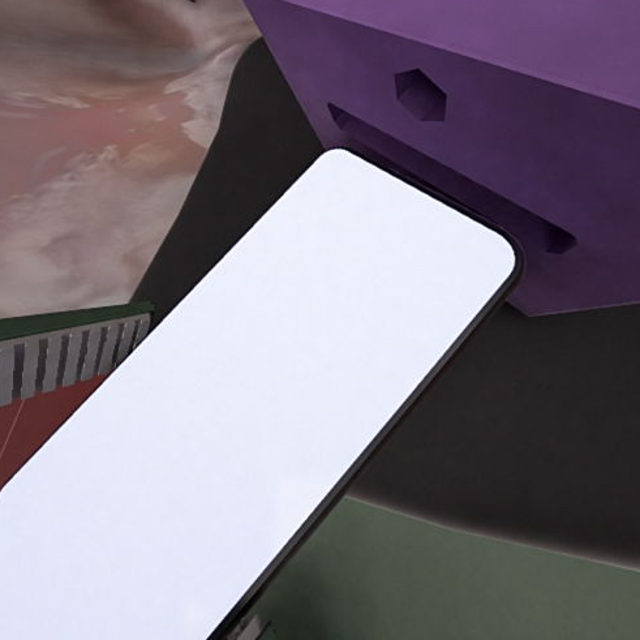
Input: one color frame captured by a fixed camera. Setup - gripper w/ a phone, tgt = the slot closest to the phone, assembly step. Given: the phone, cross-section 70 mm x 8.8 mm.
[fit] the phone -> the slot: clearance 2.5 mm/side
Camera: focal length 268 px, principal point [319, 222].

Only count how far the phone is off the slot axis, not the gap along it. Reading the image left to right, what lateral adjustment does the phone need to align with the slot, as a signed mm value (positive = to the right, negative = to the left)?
-3 mm
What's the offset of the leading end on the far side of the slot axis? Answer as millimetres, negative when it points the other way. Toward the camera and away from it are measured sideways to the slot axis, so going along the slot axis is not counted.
7
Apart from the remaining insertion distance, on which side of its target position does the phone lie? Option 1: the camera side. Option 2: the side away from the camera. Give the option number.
2
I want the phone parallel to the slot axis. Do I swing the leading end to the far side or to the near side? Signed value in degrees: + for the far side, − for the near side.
-3
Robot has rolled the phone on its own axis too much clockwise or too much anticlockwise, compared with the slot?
anticlockwise
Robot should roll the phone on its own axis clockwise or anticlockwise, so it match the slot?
clockwise
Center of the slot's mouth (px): [420, 165]
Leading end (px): [415, 185]
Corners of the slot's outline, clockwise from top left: [324, 99], [585, 241], [554, 257], [336, 127]
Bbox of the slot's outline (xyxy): [324, 99, 585, 257]
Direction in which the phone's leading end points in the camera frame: [0.68, -0.73, 0.08]
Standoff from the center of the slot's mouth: 3 mm
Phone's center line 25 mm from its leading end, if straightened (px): [360, 246]
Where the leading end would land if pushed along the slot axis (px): [421, 179]
